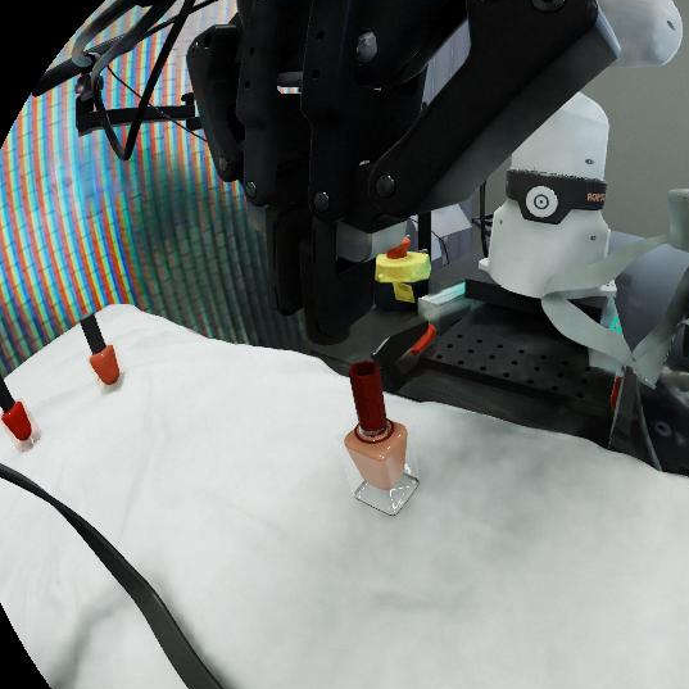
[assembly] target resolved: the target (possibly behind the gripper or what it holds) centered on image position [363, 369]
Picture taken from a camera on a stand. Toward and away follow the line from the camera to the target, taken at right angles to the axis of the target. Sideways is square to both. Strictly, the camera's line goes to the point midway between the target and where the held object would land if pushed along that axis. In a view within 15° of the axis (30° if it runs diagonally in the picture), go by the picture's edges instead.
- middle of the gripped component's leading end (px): [328, 331]
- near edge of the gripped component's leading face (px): [329, 345]
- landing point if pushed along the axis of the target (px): [337, 375]

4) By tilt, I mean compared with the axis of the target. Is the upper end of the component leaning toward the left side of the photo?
No

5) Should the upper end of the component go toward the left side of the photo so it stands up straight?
Yes

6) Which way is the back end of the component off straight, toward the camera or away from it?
Toward the camera, by 10°.

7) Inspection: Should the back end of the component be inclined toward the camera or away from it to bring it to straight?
The back end should be inclined 10° away from the camera.

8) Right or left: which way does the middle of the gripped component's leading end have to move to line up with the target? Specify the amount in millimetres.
10.8 mm right
